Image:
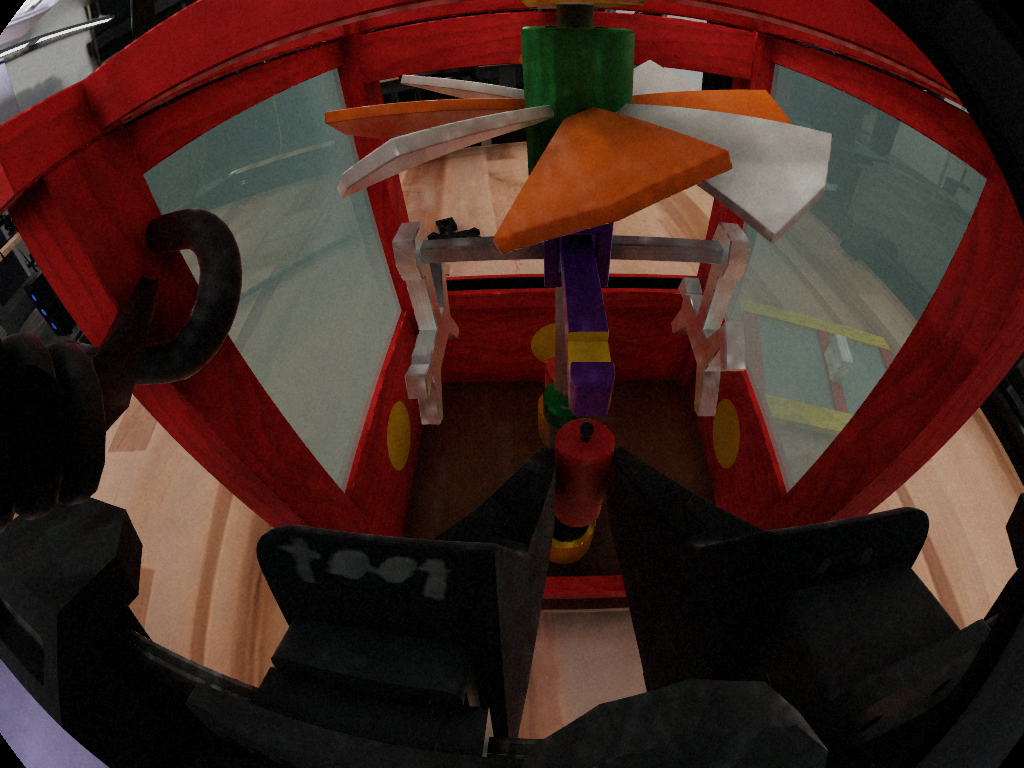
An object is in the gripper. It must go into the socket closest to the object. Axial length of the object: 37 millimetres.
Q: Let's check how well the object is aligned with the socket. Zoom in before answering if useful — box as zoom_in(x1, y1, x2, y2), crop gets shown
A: zoom_in(450, 370, 670, 590)
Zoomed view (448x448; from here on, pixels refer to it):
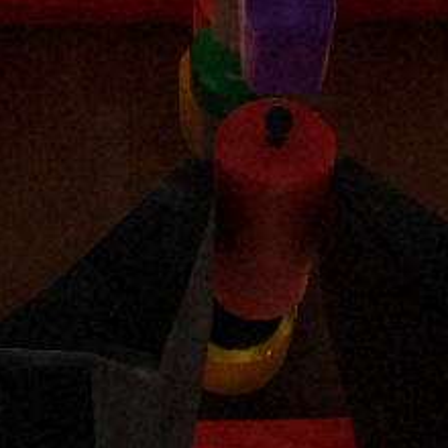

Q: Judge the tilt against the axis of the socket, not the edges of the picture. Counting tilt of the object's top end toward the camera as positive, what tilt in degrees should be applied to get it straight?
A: 6°

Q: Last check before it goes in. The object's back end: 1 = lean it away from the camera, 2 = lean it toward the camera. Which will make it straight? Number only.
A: 2

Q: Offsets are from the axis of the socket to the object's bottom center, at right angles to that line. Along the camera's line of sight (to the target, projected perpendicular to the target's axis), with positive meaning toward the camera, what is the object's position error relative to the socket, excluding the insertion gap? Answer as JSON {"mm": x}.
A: {"mm": 3}

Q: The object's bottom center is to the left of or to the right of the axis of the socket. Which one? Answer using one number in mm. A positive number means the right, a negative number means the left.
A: 3

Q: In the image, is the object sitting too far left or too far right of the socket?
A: Right

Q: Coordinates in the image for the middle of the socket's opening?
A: [235, 305]

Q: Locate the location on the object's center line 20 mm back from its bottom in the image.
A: [268, 200]

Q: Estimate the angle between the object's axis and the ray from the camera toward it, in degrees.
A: 30

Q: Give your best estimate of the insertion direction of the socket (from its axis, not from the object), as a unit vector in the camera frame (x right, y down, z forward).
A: [0.07, 0.65, 0.76]

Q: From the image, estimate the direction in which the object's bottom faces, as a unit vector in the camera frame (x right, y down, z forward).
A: [0.05, 0.72, 0.69]

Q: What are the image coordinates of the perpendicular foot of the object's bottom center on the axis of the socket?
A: [240, 261]

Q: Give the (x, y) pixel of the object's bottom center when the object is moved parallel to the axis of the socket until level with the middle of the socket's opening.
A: [251, 321]

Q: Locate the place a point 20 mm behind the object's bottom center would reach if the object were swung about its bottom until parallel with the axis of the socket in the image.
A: [267, 214]
